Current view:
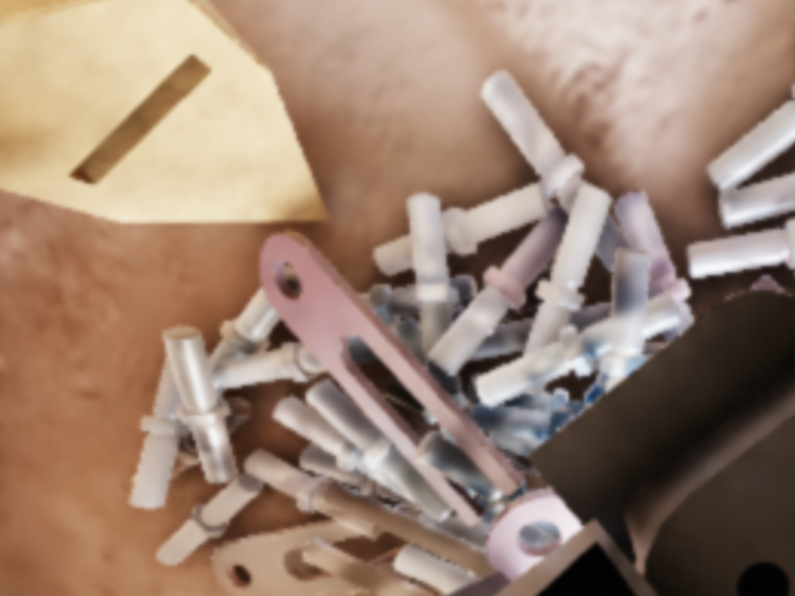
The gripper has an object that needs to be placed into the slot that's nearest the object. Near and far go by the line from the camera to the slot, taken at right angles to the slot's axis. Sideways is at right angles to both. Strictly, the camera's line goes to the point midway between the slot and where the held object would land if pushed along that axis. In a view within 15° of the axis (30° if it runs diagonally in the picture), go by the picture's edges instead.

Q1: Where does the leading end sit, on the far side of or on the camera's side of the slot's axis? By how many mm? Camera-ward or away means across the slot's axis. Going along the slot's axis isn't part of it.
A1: 13 mm to the far side

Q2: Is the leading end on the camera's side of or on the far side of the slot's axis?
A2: Far side

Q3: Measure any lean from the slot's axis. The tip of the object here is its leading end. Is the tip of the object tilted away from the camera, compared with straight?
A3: No

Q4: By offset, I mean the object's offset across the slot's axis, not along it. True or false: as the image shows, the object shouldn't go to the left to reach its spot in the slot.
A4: False

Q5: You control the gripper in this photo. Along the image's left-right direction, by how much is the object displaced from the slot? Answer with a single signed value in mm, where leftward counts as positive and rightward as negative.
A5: -1 mm

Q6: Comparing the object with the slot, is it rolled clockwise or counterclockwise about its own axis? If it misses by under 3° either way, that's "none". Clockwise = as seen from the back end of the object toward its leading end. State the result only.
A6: Counterclockwise
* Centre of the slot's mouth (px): (141, 122)
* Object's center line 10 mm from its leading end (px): (539, 534)
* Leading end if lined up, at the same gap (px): (512, 519)
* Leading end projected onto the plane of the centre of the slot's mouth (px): (191, 164)
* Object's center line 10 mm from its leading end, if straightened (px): (540, 539)
